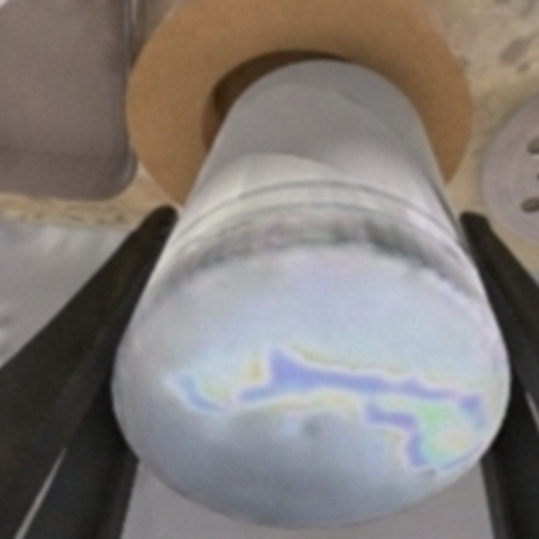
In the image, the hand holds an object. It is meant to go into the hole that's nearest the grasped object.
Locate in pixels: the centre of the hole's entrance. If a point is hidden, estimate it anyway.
(300, 136)
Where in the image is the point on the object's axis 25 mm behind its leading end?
(322, 226)
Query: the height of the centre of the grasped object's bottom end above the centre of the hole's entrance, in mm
9.6
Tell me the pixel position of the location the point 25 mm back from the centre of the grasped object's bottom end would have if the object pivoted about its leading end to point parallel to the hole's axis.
(320, 240)
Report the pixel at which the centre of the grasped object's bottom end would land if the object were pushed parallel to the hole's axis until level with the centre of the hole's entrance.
(323, 134)
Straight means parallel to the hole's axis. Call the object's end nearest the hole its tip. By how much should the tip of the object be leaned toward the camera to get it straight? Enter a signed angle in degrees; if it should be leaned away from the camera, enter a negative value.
10.4°
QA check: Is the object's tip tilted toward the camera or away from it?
The tip is tilted 10.4° away from the camera.
